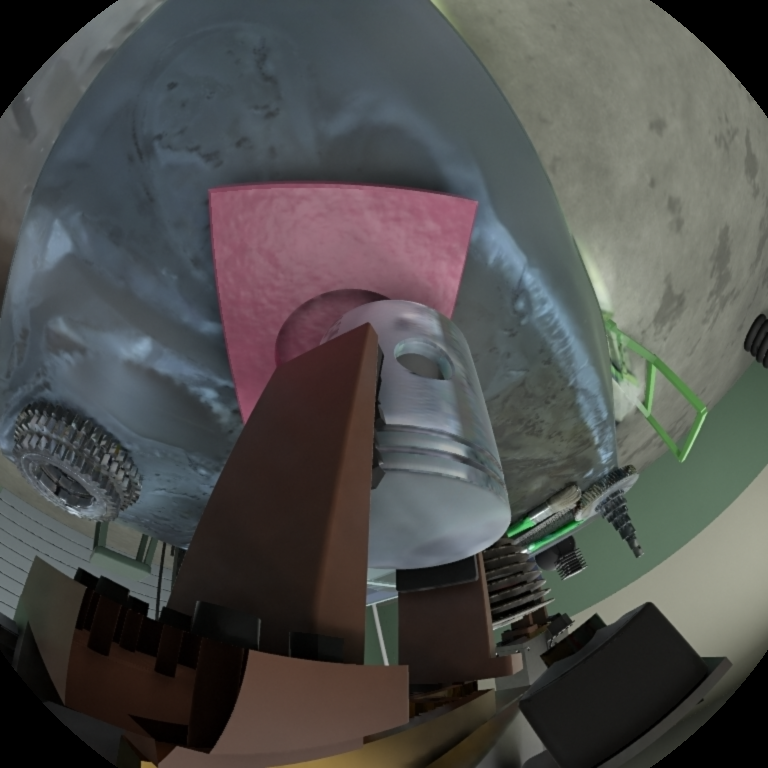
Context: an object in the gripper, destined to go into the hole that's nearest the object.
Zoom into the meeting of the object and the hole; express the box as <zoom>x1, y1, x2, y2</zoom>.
<zoom>180, 220, 550, 590</zoom>
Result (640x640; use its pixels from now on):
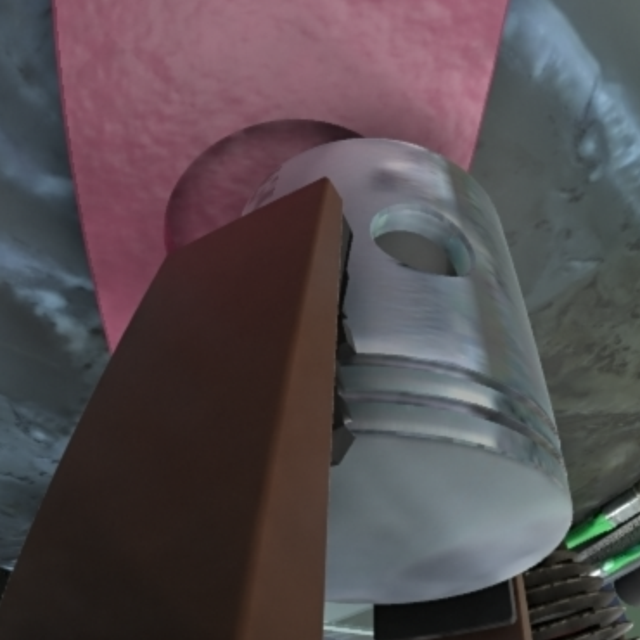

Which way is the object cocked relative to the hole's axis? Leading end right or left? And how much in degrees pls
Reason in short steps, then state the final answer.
Leading end at (369, 261)
50 mm back along its center line: (364, 473)
If it were straight, that would be at (442, 467)
The difference has a component of 76.3 px left
At about 6.83 px/mm, that's 76.3 / 6.83 = 11.2 mm
Its rear end leans asin(11.2 / 50) = 13° that way, so its leading end points right
Answer: right, 13 degrees

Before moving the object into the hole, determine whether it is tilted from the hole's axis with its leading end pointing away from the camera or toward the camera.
away
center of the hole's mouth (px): (290, 236)
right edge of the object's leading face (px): (503, 244)
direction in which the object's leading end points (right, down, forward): [0.04, -0.65, 0.76]
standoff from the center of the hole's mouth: 13.9 mm
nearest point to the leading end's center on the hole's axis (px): (297, 274)
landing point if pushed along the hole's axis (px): (356, 223)
